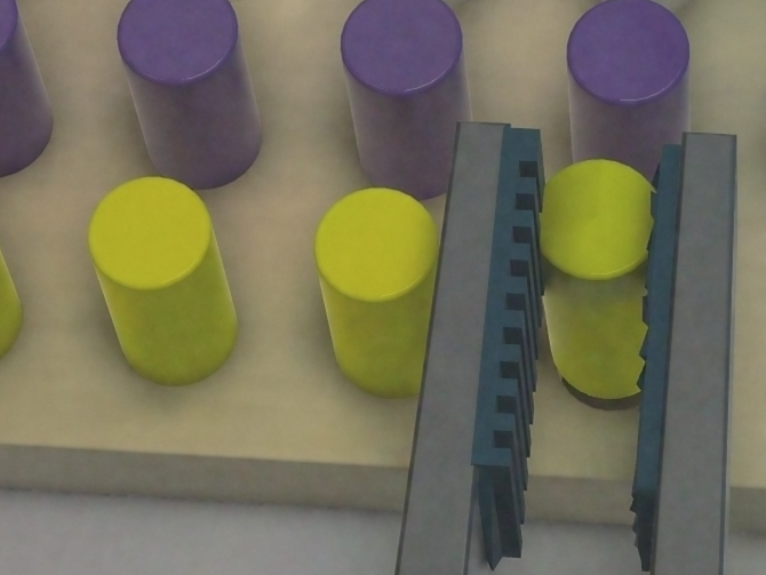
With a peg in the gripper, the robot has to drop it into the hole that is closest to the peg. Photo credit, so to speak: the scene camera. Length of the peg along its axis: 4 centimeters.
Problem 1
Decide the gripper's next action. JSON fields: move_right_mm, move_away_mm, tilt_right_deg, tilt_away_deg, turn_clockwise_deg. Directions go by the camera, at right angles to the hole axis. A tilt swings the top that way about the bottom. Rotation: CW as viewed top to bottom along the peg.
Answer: {"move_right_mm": 0.2, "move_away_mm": -0.4, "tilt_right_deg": 1, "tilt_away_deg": 3, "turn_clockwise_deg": 0}

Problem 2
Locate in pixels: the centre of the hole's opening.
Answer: (613, 355)

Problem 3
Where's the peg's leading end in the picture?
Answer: (611, 343)

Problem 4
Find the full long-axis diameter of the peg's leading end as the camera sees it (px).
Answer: 121 px

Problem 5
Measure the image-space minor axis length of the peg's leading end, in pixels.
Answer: 113 px

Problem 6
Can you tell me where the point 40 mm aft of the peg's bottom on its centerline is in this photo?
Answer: (597, 218)

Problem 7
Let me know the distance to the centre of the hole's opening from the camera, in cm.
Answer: 47.7 cm

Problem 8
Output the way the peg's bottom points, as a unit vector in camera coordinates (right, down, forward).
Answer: [0.09, 0.37, 0.93]

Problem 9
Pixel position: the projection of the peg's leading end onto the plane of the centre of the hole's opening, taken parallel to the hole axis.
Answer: (611, 352)
